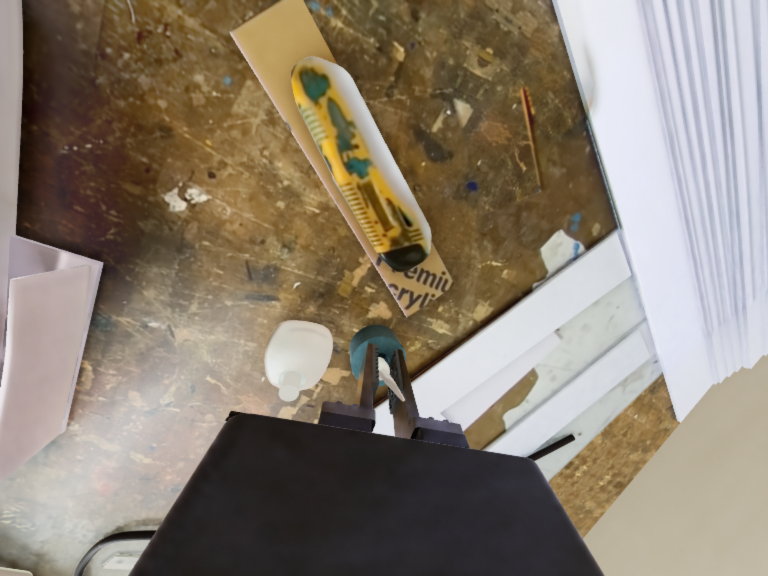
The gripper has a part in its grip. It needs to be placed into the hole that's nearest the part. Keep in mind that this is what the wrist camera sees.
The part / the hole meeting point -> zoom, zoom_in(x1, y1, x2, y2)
zoom_in(310, 310, 420, 420)
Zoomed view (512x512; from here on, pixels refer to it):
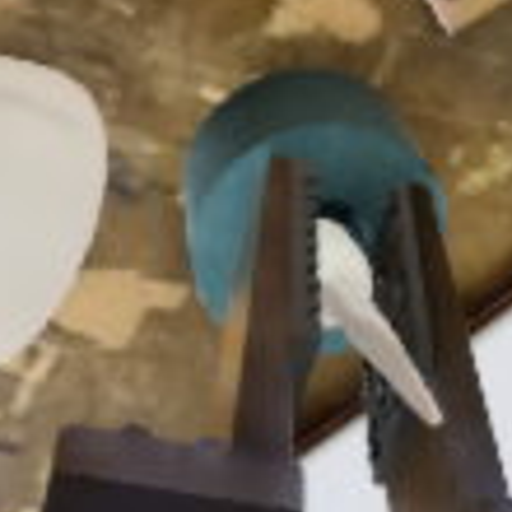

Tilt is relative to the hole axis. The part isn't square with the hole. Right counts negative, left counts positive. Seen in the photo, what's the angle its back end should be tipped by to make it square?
5.4°

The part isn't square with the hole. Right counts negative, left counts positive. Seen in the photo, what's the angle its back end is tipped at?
-5.4°

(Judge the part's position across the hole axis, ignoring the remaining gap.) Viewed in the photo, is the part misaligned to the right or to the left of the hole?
Left

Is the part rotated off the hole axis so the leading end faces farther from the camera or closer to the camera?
farther
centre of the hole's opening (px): (322, 244)
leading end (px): (314, 262)
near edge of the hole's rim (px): (309, 202)
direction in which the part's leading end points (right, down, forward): [-0.18, 0.09, 0.98]
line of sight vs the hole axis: 32.5 deg
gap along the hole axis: 5.4 mm
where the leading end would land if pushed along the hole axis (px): (309, 245)
